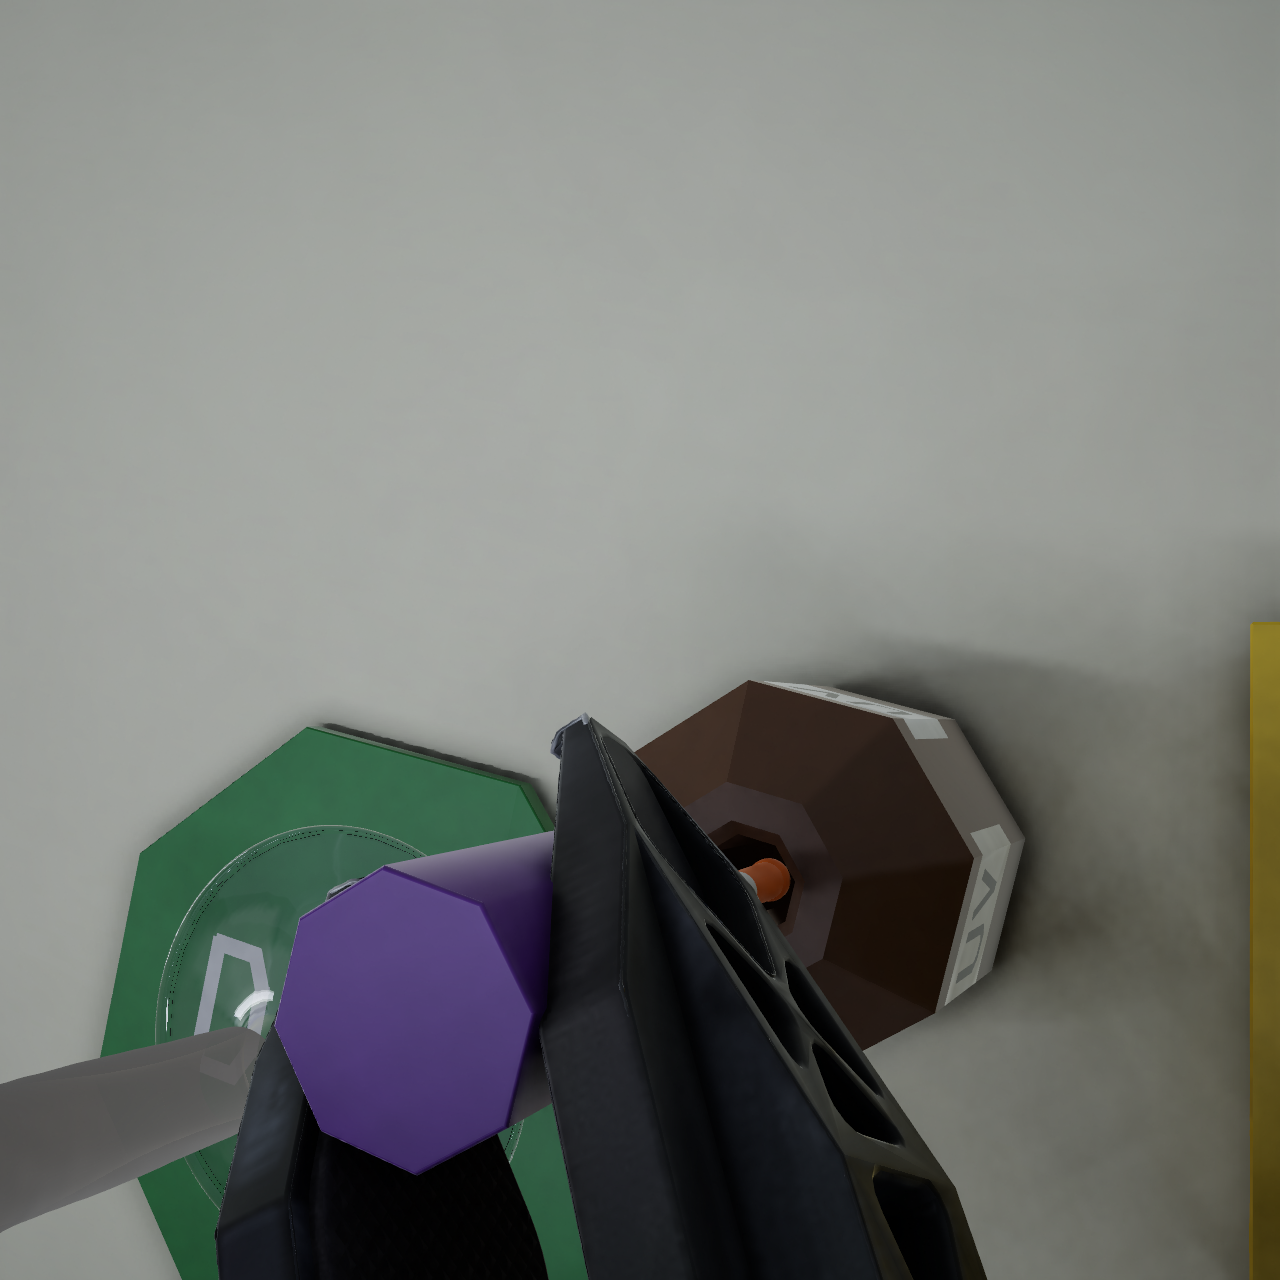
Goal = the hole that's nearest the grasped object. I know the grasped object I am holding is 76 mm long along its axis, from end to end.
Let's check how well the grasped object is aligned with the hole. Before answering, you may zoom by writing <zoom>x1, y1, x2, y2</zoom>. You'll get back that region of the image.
<zoom>650, 710, 980, 1040</zoom>
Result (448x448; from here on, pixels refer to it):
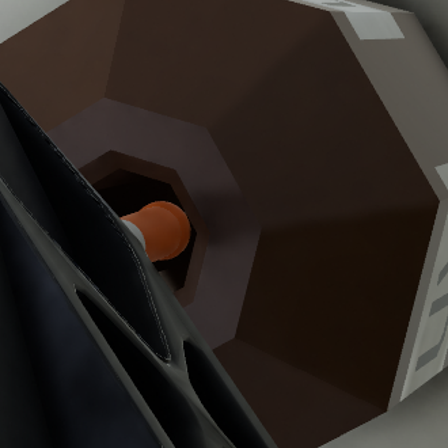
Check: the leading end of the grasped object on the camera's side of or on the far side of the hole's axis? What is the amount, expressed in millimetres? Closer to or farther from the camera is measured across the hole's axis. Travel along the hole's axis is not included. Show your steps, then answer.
Leading end at (170, 227), hole at (122, 241)
Gap along the axis ≈ 2.9 mm
Pushed straight in, it lands at (182, 223)
Its miss has a component of 61.9 px towards the camera
Scale that way ≈ 11.52 px/mm
Offset = 61.9 / 11.52 = 5.4 mm
Answer: Camera's side, 5.4 mm
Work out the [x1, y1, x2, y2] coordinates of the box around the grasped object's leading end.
[145, 200, 196, 254]
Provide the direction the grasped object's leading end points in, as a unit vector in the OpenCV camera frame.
[0.39, 0.02, 0.92]
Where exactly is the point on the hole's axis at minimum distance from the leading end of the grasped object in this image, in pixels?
(110, 245)
